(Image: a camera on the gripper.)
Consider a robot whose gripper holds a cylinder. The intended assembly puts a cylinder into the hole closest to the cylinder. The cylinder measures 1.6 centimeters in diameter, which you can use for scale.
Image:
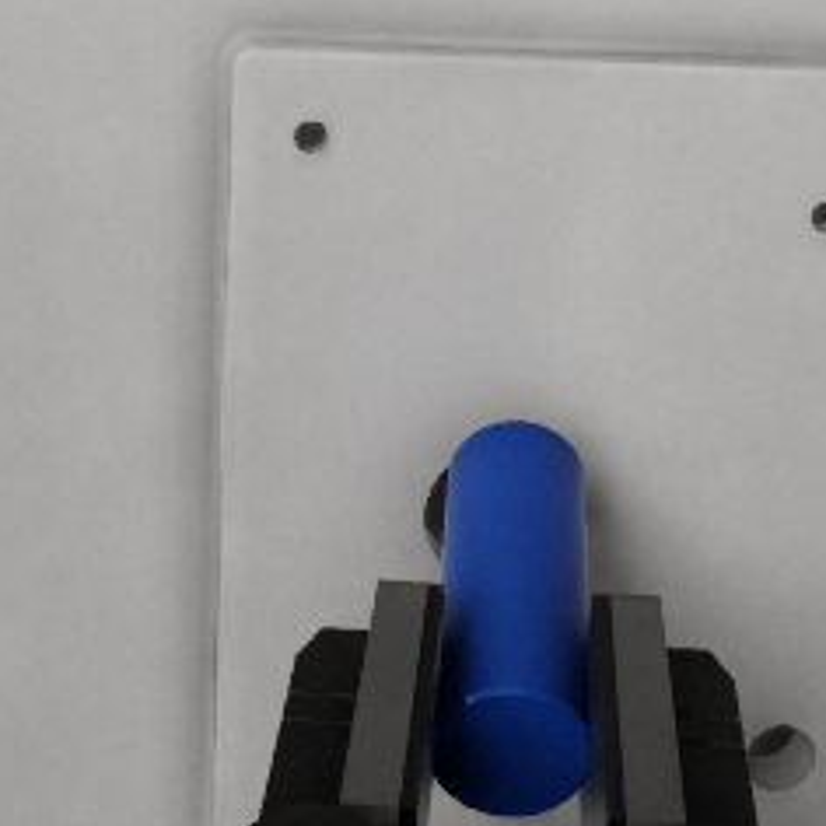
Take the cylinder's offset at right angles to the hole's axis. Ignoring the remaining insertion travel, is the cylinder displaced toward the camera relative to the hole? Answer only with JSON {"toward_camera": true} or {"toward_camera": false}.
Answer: {"toward_camera": true}
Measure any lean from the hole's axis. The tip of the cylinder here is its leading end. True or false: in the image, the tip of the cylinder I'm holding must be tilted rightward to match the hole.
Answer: False
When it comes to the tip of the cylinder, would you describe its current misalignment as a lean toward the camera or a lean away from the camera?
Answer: Toward
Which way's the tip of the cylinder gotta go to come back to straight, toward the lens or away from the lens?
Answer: Away
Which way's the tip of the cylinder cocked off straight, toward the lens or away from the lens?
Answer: Toward
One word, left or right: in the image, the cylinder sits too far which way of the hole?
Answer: right
